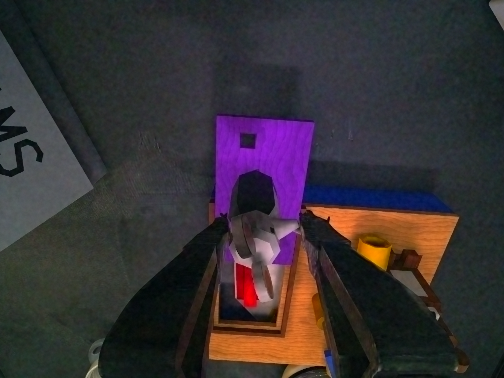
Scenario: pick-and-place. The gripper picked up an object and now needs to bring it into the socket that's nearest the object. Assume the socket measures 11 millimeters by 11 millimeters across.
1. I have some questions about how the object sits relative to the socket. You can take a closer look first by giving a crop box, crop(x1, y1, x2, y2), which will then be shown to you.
crop(200, 100, 300, 200)
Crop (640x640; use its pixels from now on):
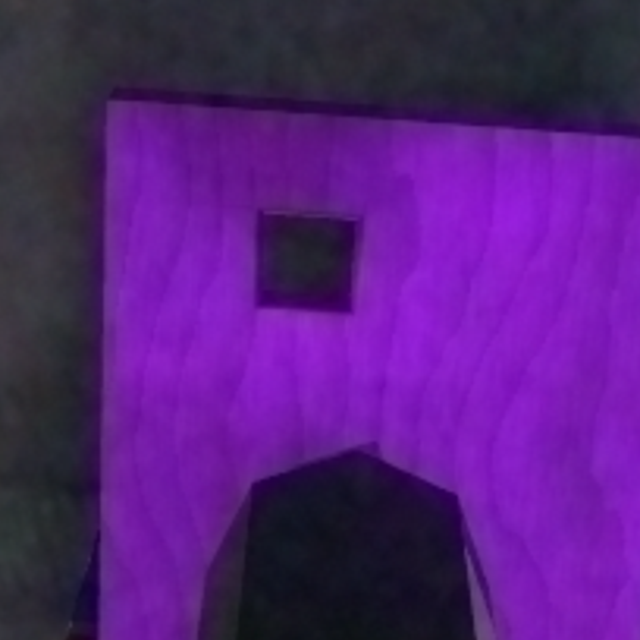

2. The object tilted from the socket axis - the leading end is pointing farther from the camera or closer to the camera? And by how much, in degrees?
closer, 1°
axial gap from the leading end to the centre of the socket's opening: 28 mm
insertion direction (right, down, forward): [0.02, -0.44, 0.90]
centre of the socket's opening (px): (308, 264)
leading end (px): (347, 479)
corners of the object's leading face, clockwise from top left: (300, 457), (371, 436), (393, 500), (324, 521)
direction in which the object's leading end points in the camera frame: [0.01, -0.45, 0.89]

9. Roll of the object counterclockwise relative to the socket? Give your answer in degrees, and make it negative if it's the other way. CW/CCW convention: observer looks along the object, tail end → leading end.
+23

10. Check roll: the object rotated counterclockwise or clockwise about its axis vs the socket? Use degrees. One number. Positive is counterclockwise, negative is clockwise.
+23
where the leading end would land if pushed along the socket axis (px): (350, 387)

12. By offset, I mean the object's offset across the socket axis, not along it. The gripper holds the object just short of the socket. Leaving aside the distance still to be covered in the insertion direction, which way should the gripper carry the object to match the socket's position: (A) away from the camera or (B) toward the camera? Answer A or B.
B

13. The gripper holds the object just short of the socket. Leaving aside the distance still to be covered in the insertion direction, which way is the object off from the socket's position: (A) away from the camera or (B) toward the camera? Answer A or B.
A

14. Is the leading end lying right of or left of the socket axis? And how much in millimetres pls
right, 6 mm

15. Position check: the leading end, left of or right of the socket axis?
right
